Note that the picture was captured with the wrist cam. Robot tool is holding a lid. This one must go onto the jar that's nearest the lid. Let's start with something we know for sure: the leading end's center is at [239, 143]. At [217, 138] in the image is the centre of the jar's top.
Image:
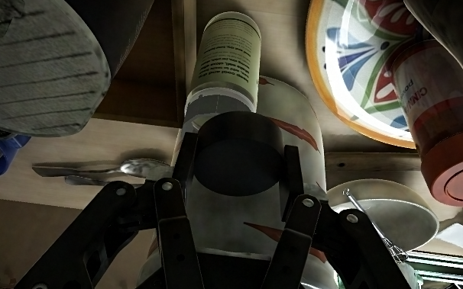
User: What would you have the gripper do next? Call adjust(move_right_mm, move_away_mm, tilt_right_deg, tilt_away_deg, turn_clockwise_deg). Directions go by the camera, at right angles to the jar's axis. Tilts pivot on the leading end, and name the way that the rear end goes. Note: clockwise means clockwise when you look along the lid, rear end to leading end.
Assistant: adjust(-13.4, 11.8, -3, 3, 0)
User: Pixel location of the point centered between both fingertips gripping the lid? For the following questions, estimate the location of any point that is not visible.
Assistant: [240, 149]
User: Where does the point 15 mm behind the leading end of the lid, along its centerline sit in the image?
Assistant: [238, 163]
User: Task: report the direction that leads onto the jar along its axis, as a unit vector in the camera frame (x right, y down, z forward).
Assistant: [0.08, -0.76, 0.64]
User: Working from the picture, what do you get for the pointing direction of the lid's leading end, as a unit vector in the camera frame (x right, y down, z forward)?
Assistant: [0.03, -0.73, 0.68]
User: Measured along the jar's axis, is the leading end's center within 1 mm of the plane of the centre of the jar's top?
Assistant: No
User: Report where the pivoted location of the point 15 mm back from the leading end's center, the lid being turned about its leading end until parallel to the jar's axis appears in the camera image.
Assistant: [237, 164]
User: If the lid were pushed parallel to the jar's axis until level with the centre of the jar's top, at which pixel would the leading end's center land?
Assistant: [241, 128]
